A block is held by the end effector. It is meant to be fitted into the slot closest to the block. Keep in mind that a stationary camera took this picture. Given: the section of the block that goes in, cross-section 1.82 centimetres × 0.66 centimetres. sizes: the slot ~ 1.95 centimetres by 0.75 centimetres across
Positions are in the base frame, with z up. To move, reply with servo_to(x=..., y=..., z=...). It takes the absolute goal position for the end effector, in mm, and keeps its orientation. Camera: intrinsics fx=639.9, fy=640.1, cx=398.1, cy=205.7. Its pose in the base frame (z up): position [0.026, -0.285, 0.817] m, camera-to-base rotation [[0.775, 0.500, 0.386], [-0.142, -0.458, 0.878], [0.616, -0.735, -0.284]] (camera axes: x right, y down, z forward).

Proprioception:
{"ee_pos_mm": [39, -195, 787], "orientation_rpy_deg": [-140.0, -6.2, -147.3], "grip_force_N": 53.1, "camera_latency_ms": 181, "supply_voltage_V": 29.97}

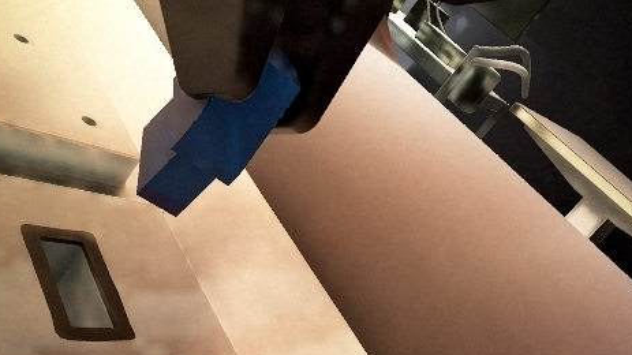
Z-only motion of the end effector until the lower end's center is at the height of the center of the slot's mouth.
servo_to(x=39, y=-195, z=765)
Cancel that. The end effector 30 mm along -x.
servo_to(x=9, y=-195, z=787)
